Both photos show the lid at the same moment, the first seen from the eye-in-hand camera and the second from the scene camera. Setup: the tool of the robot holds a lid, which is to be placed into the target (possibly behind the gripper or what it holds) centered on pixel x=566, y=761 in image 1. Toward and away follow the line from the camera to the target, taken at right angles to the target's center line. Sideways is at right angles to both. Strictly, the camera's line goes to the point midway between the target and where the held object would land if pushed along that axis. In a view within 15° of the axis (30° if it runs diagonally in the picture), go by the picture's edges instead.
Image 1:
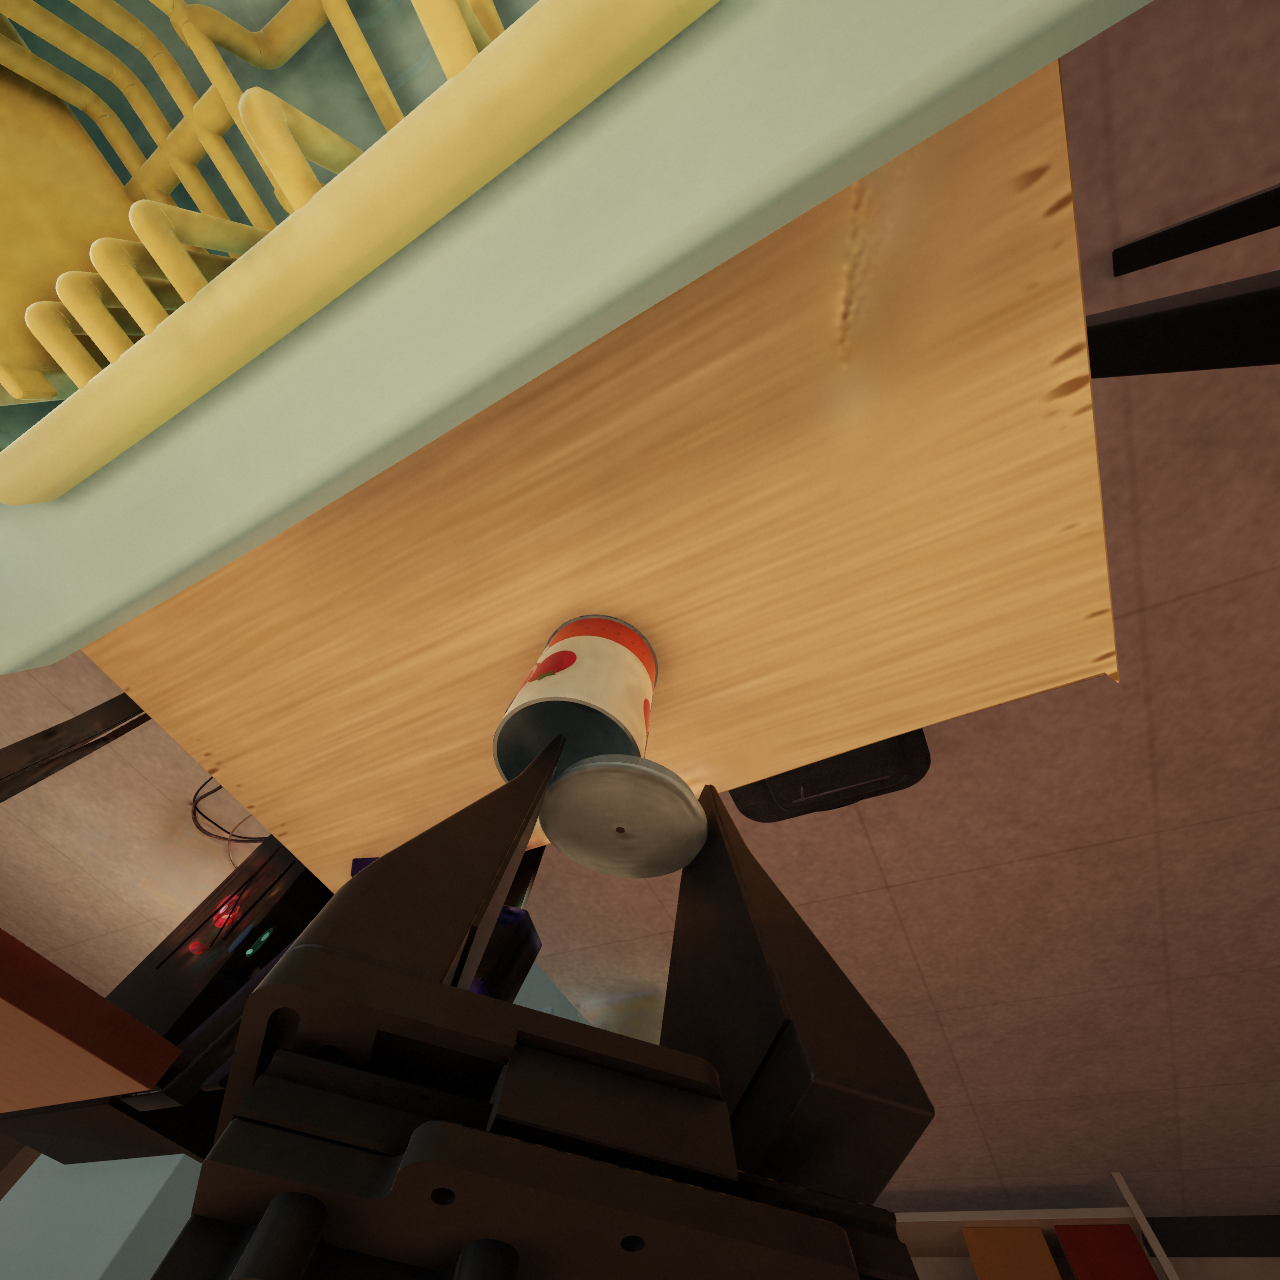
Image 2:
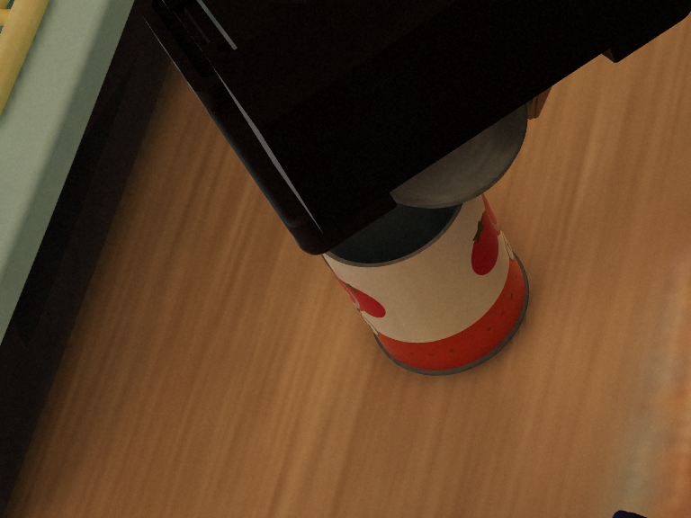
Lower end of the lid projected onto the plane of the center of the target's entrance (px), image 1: [628, 787]
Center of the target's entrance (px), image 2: [385, 194]
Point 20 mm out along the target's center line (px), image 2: [359, 150]
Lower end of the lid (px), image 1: [625, 806]
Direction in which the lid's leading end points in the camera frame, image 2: [0.28, 0.46, 0.84]
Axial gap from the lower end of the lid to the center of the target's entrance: 8 mm

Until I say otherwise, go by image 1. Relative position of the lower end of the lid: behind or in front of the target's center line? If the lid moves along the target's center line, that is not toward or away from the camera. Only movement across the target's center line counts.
Behind

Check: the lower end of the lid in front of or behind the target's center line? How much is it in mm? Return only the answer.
4 mm behind

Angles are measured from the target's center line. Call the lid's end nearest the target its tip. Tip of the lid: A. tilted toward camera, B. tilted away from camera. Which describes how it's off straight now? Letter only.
A

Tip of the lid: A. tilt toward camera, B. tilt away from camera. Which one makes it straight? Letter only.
B
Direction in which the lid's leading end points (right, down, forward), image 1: [0.12, -0.52, 0.84]
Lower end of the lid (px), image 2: [443, 138]
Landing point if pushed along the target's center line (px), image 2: [452, 155]

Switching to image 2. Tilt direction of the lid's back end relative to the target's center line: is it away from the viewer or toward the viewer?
Toward

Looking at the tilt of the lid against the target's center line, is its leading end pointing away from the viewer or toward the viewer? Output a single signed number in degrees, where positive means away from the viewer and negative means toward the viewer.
6

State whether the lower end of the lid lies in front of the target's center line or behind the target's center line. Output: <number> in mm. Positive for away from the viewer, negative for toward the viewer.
1
